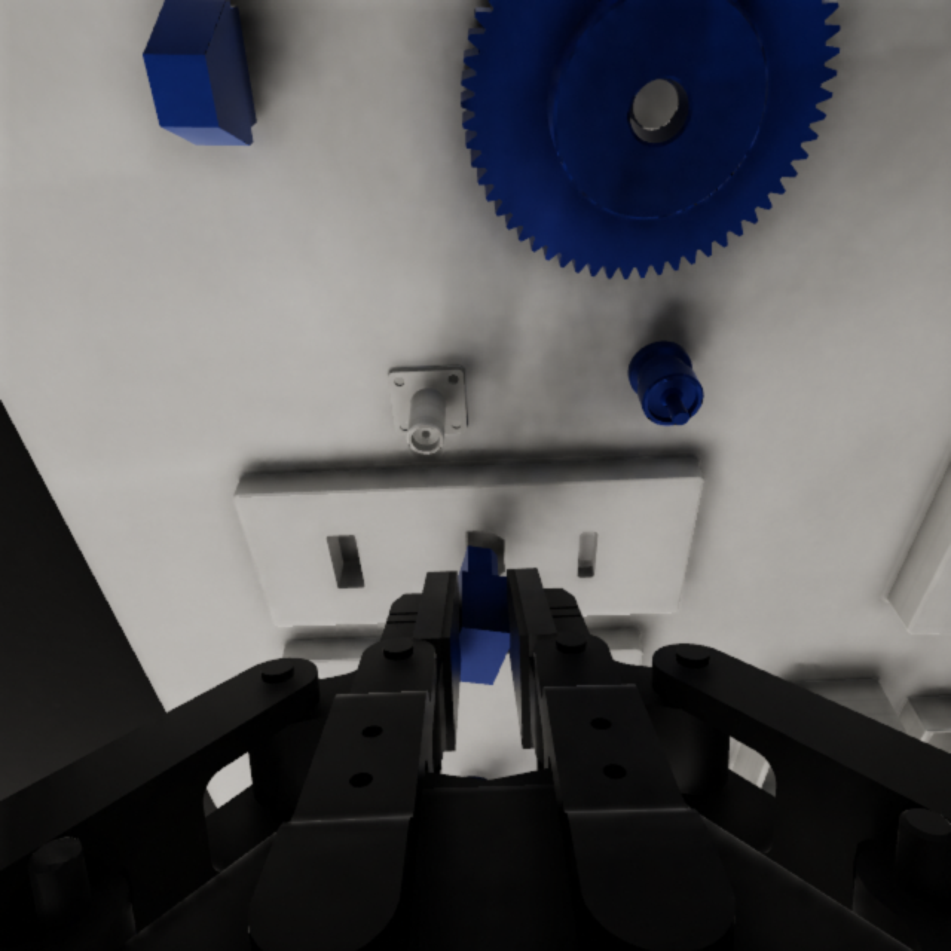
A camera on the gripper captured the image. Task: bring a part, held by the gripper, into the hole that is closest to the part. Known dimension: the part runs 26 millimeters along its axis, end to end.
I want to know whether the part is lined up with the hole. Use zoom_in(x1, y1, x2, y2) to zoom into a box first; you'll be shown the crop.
zoom_in(360, 490, 580, 710)
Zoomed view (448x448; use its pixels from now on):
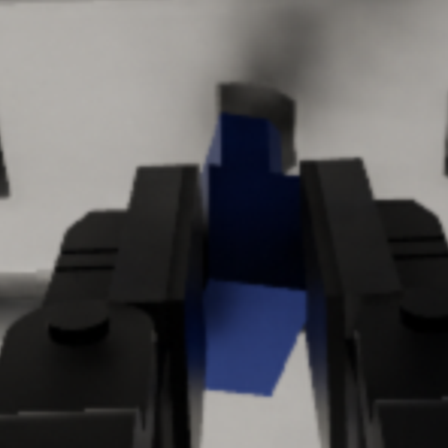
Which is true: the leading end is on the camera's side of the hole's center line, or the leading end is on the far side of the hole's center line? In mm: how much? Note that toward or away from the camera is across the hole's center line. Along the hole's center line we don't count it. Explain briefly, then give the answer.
Leading end at (237, 160), hole at (256, 135)
Gap along the axis ≈ 7.6 mm
Pushed straight in, it lands at (236, 118)
Its miss has a component of 17.6 px towards the camera
Scale that way ≈ 5.59 px/mm
Offset = 17.6 / 5.59 = 3.1 mm
Answer: camera's side, 3.1 mm
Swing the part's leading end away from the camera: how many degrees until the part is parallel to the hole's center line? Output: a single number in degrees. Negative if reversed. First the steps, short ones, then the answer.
Leading end at (237, 160)
20 mm back along its center line: (240, 294)
If it were straight, that would be at (239, 286)
The difference has a component of 9.0 px away from the camera
At about 5.75 px/mm, that's 9.0 / 5.75 = 1.6 mm
Its tail end leans asin(1.6 / 20) = 5° that way, so its leading end points towards the camera
Answer: 5
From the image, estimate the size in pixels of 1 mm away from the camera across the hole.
5.5
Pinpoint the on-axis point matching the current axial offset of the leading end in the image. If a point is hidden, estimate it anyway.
(257, 177)
